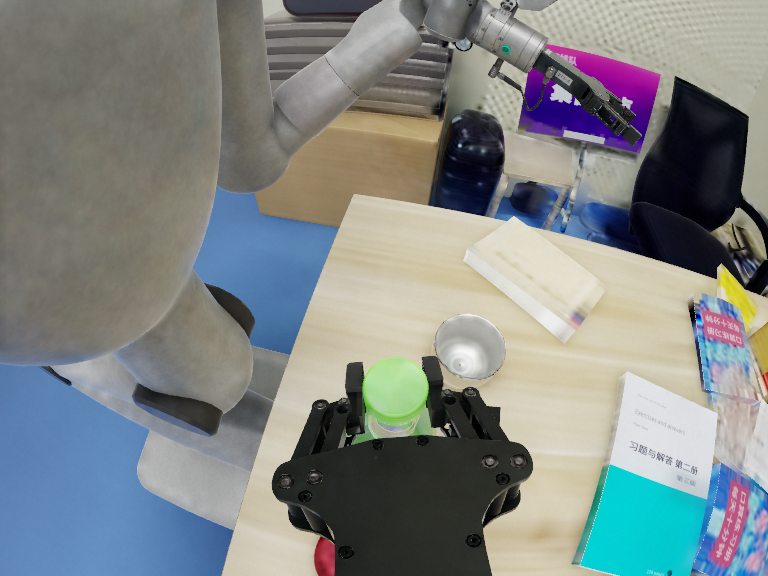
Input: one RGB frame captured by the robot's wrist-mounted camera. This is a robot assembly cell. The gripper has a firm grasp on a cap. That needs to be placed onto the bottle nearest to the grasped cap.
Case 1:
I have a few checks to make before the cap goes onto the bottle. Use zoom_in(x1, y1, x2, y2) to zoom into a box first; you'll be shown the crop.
zoom_in(350, 350, 450, 450)
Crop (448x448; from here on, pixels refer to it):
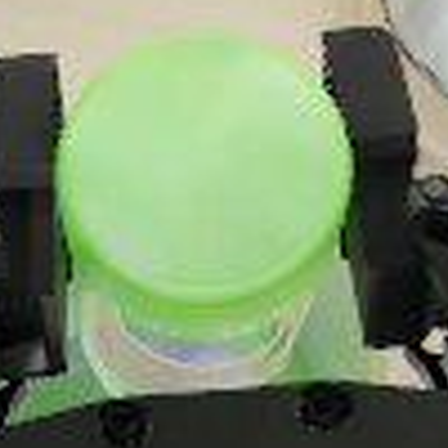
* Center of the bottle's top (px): [203, 273]
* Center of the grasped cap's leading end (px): [202, 210]
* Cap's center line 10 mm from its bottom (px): [200, 182]
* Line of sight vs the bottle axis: 17°
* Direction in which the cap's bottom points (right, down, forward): [0.05, 0.56, 0.83]
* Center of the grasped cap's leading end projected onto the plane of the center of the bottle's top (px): [197, 231]
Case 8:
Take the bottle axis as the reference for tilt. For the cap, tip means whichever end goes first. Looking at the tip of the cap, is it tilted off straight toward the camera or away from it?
Away
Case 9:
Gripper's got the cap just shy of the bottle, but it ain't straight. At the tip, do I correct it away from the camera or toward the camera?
Toward
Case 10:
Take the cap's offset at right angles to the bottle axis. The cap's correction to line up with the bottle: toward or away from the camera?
Toward
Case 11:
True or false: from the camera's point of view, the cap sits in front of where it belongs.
False
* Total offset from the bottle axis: 5.1 mm
